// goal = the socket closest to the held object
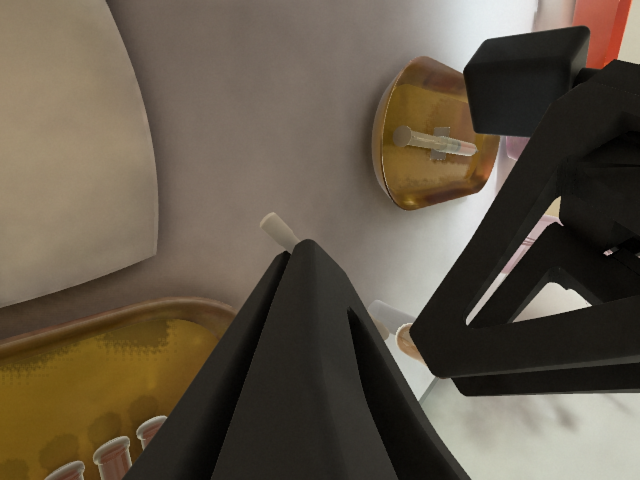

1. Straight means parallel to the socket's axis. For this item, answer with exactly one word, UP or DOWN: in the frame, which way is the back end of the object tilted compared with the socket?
UP
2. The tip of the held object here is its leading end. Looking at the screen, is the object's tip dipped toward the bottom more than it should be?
Yes
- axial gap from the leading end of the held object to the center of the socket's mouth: 10.0 mm
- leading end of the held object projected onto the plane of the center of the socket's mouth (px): (396, 343)
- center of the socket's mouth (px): (410, 338)
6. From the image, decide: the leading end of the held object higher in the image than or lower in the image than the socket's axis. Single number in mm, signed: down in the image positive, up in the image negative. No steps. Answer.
0.8
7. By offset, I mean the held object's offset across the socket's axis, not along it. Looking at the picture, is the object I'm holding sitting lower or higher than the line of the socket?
lower
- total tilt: 8°
